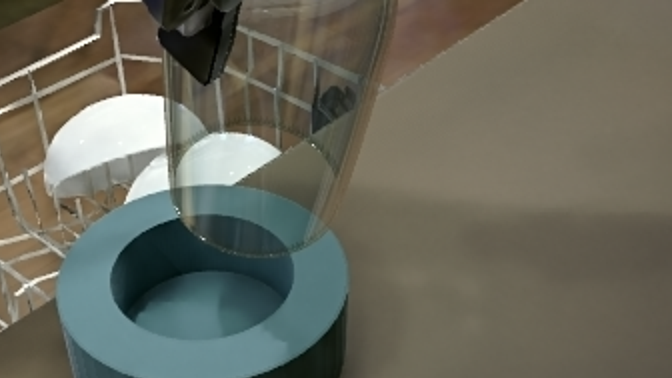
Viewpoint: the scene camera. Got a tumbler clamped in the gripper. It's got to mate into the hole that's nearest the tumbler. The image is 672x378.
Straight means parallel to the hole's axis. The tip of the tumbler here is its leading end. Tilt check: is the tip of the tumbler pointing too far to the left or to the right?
left
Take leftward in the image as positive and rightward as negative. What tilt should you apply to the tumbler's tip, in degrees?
-5.5°
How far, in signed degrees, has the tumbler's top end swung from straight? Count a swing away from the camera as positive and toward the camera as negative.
-13.7°
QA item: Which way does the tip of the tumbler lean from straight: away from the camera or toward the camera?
The tip leans 13.7° away from the camera.
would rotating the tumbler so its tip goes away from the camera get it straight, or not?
no
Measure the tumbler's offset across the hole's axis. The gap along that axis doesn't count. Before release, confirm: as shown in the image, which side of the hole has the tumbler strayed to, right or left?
Right
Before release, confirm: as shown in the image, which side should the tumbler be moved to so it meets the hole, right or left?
Left
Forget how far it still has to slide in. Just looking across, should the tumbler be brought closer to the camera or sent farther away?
closer
